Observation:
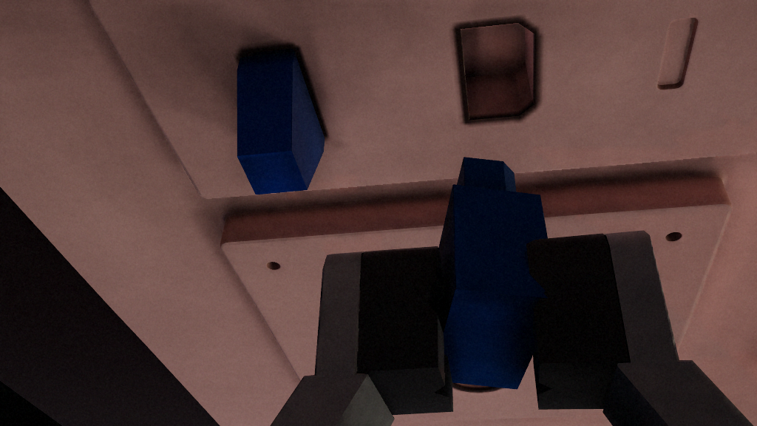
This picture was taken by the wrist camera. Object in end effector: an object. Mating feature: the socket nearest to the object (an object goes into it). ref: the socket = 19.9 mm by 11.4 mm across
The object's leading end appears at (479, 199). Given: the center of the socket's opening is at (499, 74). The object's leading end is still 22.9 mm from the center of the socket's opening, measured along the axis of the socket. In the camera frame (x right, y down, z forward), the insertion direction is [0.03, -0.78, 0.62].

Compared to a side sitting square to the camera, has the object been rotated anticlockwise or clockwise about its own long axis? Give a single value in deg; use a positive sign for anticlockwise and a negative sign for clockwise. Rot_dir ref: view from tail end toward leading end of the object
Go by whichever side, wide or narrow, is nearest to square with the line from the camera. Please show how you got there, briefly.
Across its leading end, its midline runs from (453, 197) to (504, 202)
Square to the camera, that would run from (453, 201) to (505, 198)
So it's rolled about 14° clockwise
So: -14

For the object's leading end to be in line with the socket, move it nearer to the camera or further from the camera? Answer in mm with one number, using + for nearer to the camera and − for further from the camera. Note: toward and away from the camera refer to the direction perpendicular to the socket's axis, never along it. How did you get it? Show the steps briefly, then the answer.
Leading end at (479, 199), socket at (499, 74)
Gap along the axis ≈ 22.9 mm
Pushed straight in, it lands at (470, 98)
Its miss has a component of 19.4 px further from the camera
Scale that way ≈ 4.46 px/mm
Offset = 19.4 / 4.46 = 4.3 mm
So: 4.3

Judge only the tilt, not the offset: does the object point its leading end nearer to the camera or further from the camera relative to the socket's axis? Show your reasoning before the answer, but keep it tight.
If it were straight, the object would be seen about 51° from end-on
It's seen about 45° from end-on
Its tail end leans 51 - 45 = 6° nearer to the camera, so its leading end points further from the camera
So: Further

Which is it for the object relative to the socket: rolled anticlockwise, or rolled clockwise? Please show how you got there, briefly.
Across its leading end, its midline runs from (453, 197) to (504, 202)
Matched to the socket, that would run from (453, 201) to (505, 198)
So it's rolled about 15° clockwise
So: Clockwise

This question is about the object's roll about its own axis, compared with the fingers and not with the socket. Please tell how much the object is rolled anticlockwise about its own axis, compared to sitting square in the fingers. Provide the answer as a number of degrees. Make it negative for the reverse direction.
-15

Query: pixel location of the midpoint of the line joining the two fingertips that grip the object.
(482, 254)

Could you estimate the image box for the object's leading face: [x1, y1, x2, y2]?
[445, 157, 512, 236]

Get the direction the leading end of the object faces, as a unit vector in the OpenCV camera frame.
[0.06, -0.73, 0.69]
